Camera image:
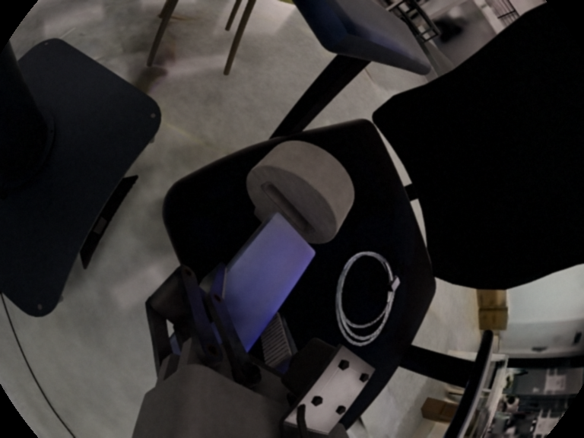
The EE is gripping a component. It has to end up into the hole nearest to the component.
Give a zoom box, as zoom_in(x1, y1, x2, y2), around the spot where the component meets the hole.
zoom_in(190, 180, 410, 400)
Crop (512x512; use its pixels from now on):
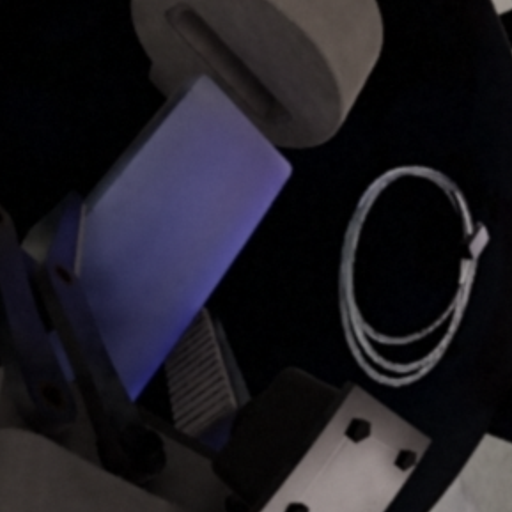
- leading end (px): (243, 122)
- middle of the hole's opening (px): (229, 67)
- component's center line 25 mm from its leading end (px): (208, 169)
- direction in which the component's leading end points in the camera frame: [0.54, -0.69, 0.48]
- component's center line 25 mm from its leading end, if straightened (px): (209, 170)
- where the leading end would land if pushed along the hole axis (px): (259, 98)
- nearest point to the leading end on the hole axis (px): (211, 91)

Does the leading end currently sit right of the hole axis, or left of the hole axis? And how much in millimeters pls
right, 18 mm

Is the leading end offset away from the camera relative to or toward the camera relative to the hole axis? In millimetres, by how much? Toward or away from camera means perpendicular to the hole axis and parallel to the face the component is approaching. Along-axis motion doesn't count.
away, 6 mm

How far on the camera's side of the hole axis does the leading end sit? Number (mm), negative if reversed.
-6
